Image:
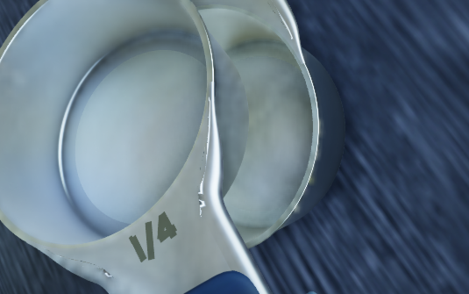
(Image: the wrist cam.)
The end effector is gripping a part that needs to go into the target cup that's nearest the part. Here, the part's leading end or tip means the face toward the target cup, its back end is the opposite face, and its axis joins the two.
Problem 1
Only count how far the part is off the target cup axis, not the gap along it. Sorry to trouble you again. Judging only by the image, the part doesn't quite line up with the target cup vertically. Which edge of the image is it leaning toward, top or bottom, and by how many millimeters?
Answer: Bottom, 2 mm
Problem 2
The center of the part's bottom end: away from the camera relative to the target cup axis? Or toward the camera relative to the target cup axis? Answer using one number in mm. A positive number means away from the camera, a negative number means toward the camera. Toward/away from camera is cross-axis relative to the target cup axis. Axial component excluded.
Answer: 5
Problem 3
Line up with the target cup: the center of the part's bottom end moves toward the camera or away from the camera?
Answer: Toward
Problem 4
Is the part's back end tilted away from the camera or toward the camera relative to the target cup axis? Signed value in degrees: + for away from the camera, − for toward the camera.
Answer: -6
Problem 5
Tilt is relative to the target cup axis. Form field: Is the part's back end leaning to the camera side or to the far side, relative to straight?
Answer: The back end leans 6° to the camera side.
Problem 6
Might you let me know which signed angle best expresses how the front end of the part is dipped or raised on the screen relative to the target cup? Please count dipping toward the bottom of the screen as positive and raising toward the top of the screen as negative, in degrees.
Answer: +14°
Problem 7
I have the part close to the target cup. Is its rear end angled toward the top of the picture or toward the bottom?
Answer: Top
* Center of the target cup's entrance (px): [201, 130]
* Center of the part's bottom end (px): [148, 135]
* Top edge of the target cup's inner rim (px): [207, 8]
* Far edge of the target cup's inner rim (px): [112, 126]
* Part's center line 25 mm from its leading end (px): [80, 103]
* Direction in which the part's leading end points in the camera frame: [0.43, 0.20, 0.88]
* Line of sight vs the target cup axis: 35°
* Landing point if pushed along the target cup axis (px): [185, 137]
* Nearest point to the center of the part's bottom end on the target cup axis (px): [164, 128]
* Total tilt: 15°
